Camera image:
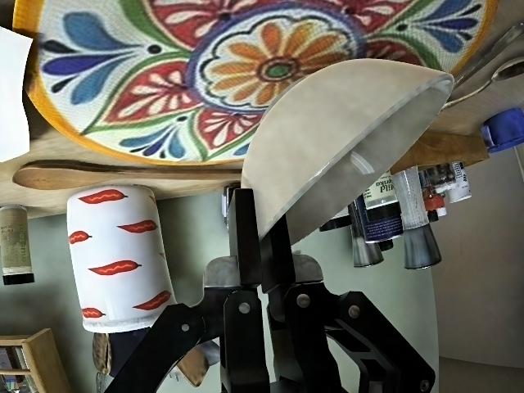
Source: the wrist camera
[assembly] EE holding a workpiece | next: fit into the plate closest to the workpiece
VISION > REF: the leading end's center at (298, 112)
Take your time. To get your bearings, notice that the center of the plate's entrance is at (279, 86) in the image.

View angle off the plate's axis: 59 deg
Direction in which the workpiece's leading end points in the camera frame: [-0.57, -0.77, 0.30]
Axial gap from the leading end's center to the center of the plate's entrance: 14 mm
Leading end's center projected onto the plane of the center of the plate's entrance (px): (292, 93)
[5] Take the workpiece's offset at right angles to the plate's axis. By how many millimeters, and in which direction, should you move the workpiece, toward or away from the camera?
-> 12 mm toward the camera
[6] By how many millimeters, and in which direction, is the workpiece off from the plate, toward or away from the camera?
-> 12 mm away from the camera
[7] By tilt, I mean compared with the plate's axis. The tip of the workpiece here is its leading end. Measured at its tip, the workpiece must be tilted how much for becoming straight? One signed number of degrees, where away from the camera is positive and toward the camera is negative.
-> -5°
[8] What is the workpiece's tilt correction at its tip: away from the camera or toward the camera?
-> The tip needs 5° toward the camera.
